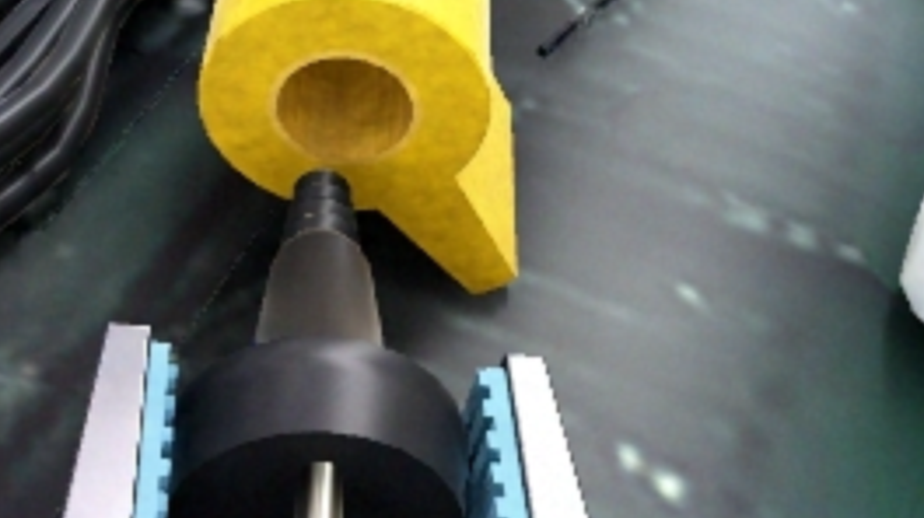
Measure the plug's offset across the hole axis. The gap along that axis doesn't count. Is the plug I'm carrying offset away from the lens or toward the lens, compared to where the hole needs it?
It's offset away from the lens.
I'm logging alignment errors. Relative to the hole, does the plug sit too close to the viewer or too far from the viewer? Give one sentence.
It sits too far from the viewer.
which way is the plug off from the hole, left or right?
left
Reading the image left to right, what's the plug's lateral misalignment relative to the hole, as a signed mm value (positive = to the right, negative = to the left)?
-2.1 mm
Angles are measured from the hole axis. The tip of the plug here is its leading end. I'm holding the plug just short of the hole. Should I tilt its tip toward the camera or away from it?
Toward the camera.
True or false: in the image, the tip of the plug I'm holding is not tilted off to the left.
False
